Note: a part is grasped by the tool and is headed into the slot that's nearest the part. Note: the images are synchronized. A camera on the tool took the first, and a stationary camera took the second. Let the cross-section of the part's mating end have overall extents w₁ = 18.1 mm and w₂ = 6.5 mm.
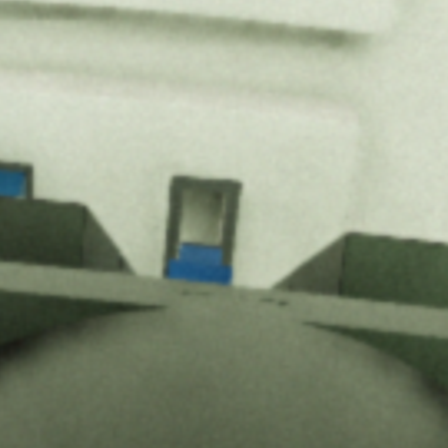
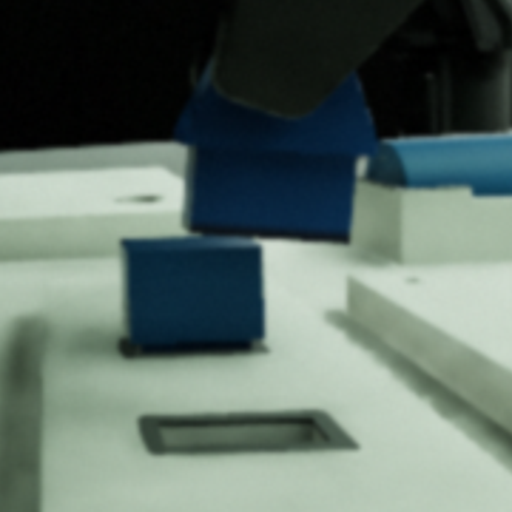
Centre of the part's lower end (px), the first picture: [194, 295]
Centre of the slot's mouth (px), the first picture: [200, 238]
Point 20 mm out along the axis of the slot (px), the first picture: [197, 300]
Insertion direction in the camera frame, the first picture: [0.11, -0.60, 0.80]
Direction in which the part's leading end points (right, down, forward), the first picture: [0.12, -0.50, 0.86]
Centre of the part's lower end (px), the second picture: [262, 235]
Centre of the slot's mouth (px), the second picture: [240, 431]
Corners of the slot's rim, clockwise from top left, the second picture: [156, 421], [312, 417], [332, 441], [164, 446]
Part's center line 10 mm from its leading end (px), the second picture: [269, 151]
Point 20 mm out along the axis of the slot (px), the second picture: [235, 269]
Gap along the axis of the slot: 23.9 mm
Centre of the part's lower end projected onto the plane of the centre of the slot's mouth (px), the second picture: [267, 428]
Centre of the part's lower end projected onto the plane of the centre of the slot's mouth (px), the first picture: [198, 221]
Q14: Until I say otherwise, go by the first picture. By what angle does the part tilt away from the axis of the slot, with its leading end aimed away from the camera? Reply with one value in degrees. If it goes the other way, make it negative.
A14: 6
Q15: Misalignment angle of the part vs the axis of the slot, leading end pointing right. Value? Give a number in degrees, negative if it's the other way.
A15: 0
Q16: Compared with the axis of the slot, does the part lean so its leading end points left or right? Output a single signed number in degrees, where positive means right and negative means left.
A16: 0
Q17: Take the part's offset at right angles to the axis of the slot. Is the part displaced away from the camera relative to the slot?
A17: No
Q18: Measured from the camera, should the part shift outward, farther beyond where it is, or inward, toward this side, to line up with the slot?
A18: Outward
